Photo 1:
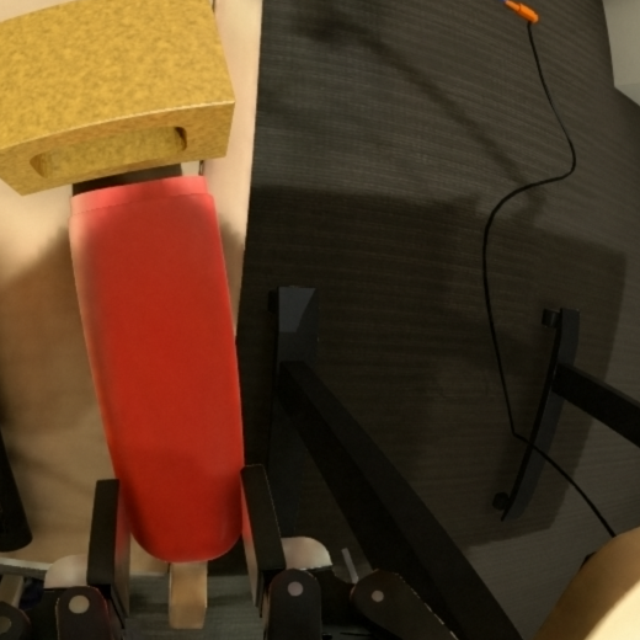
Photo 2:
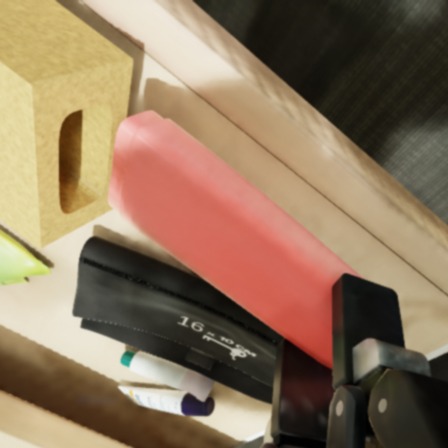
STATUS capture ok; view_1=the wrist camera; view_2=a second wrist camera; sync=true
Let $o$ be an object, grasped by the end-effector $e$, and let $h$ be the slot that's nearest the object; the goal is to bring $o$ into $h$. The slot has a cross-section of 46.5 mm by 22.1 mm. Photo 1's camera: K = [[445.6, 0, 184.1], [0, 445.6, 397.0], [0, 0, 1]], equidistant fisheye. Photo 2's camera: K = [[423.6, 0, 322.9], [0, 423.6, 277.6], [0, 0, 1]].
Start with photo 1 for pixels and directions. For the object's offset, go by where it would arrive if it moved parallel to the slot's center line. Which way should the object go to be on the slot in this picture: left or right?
left
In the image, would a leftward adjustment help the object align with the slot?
Yes
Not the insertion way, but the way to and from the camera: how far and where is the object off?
7.6 mm too far from the camera
